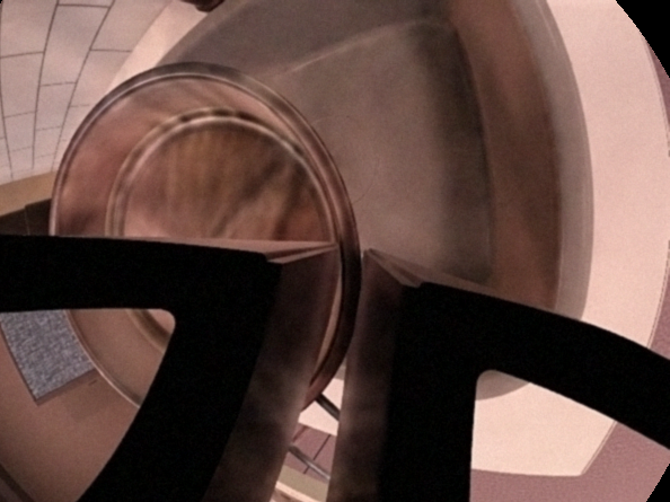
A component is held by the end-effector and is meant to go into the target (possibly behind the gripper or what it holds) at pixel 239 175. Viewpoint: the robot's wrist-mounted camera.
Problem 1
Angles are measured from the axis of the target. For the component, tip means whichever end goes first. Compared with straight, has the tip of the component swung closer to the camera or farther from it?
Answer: farther
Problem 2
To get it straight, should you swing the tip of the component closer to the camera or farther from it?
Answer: closer
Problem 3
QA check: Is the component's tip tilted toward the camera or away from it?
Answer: The tip is tilted 24° away from the camera.
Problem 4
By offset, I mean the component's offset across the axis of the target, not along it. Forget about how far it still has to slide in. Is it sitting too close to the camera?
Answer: Yes
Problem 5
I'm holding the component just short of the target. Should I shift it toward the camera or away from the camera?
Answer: I should shift it away from the camera.
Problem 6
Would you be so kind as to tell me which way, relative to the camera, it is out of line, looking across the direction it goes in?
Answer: Toward the camera
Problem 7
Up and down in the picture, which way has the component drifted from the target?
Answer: Down
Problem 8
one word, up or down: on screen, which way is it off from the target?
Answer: down
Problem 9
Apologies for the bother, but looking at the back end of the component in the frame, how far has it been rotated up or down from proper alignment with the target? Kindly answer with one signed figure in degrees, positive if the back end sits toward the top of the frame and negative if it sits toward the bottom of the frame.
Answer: +3°
